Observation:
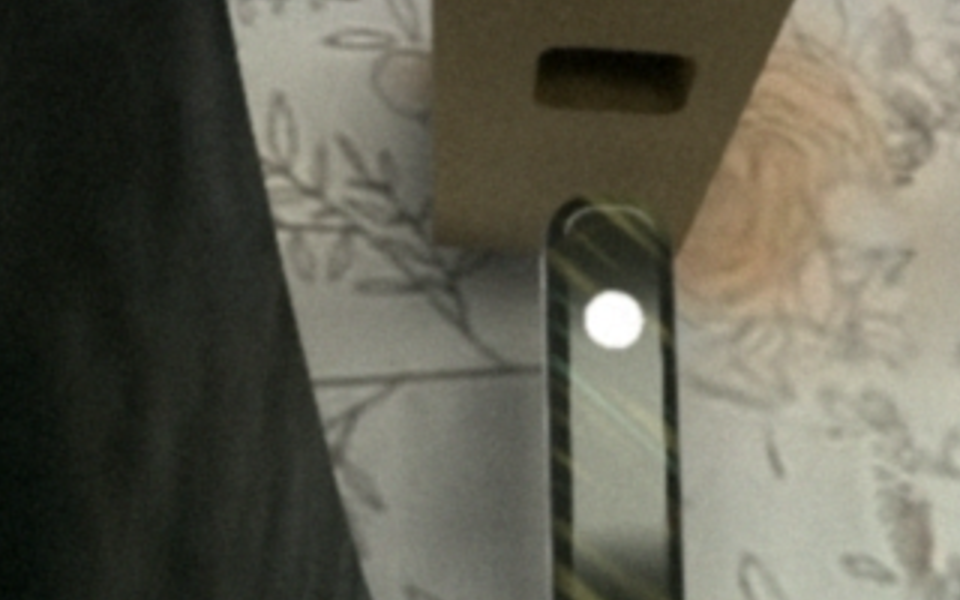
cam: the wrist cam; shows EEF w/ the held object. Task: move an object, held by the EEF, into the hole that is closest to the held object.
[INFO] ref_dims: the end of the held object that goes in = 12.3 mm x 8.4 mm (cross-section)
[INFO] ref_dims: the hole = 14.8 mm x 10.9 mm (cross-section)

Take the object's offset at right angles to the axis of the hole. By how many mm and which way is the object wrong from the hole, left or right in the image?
1 mm left
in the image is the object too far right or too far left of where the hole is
too far left
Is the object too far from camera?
Yes
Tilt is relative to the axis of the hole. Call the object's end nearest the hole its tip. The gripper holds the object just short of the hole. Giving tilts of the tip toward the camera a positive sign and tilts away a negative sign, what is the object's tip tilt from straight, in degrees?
+4°
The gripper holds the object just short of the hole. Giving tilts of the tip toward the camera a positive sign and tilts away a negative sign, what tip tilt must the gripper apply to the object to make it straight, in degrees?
-4°
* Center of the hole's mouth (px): (614, 82)
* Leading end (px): (605, 204)
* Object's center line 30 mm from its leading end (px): (613, 508)
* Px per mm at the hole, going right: 10.6
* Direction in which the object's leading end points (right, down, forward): [-0.03, -0.98, 0.20]
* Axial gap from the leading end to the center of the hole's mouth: 9 mm
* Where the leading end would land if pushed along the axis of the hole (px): (603, 121)
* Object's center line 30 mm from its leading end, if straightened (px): (610, 504)
